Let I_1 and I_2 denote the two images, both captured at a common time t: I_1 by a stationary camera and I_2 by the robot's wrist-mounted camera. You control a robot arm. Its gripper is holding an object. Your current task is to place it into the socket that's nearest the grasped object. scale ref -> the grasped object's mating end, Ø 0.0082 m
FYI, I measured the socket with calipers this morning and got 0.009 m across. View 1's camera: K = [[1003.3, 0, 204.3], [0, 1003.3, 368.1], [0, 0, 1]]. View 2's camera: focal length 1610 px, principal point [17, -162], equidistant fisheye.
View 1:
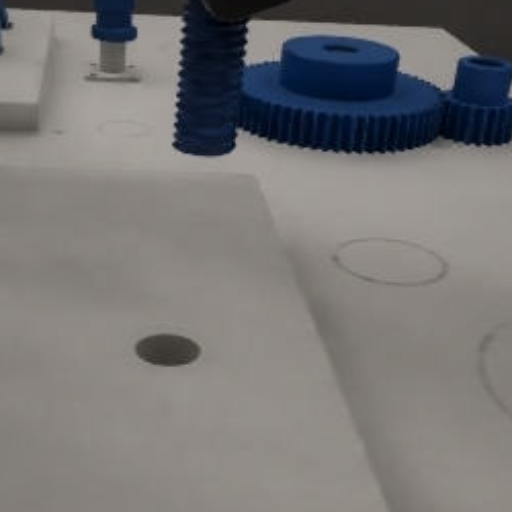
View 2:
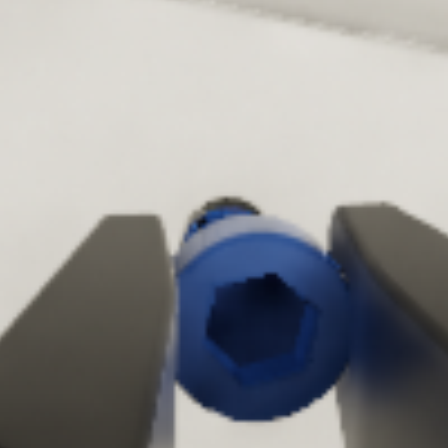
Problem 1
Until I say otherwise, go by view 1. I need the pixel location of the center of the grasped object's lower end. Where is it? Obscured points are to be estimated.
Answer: [204, 147]
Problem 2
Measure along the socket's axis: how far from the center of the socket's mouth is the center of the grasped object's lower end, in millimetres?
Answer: 28 mm
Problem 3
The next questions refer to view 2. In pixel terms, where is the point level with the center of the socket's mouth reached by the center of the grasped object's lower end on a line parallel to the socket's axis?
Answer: [210, 202]
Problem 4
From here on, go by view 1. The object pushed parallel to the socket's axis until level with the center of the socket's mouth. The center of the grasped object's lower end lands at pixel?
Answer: [192, 340]
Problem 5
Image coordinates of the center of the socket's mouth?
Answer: [167, 349]
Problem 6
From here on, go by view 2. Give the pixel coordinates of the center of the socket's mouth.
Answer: [227, 242]
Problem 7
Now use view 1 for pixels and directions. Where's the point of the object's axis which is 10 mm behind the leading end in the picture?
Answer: [211, 68]
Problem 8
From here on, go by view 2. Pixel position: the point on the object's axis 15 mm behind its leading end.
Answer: [242, 289]
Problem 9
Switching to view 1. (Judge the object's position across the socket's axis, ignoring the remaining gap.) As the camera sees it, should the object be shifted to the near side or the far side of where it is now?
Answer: the near side
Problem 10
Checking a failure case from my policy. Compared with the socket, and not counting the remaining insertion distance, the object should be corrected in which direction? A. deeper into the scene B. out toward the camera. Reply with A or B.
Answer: B
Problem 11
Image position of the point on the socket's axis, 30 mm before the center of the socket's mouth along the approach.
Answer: [177, 138]
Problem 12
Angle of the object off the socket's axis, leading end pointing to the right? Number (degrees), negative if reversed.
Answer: -1.5
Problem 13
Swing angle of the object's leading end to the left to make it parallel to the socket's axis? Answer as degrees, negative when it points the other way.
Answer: -1.5
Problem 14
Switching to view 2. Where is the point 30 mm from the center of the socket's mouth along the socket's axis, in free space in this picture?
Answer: [249, 308]
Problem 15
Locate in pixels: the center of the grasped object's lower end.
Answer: [227, 255]
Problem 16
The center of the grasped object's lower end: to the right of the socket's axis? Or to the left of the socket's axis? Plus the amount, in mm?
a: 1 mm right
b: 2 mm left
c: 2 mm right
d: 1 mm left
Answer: b
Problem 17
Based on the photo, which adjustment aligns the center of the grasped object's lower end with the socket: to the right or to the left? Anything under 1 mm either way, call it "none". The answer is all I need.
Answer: Right
